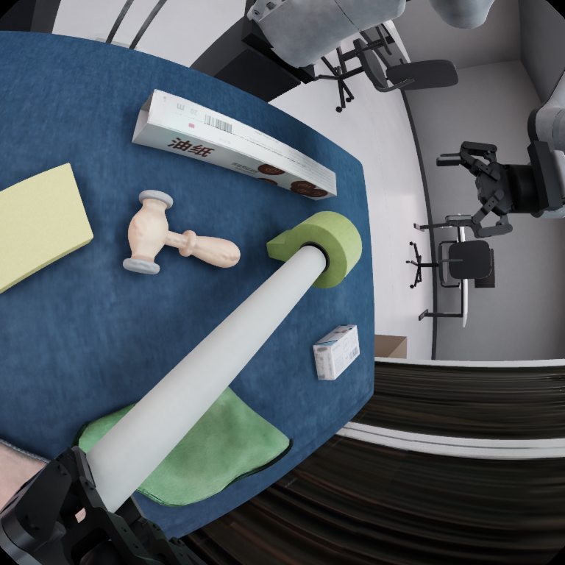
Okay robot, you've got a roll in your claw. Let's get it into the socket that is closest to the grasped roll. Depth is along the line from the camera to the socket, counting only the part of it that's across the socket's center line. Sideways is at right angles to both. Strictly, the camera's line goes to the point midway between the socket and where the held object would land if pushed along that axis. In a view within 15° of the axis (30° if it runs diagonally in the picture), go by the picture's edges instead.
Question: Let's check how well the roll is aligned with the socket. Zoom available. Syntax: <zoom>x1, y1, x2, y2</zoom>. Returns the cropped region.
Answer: <zoom>210, 240, 350, 380</zoom>
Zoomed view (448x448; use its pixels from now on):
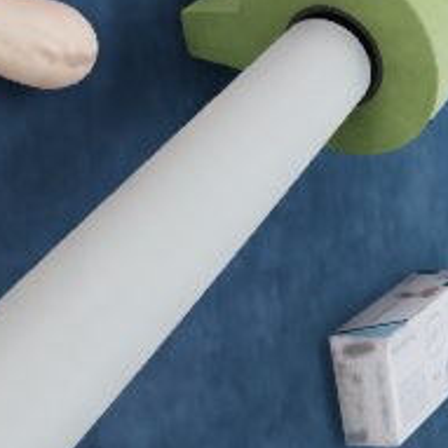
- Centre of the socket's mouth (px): x=332, y=57
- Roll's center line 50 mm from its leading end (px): x=259, y=133
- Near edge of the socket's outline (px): x=361, y=31
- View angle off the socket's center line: 41 deg
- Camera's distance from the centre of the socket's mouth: 30.8 cm
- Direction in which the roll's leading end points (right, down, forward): [0.49, -0.50, 0.72]
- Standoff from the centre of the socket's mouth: 4.6 mm
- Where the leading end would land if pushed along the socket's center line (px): x=330, y=58

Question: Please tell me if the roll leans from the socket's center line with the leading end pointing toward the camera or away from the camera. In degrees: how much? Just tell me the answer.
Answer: Away, 6 deg
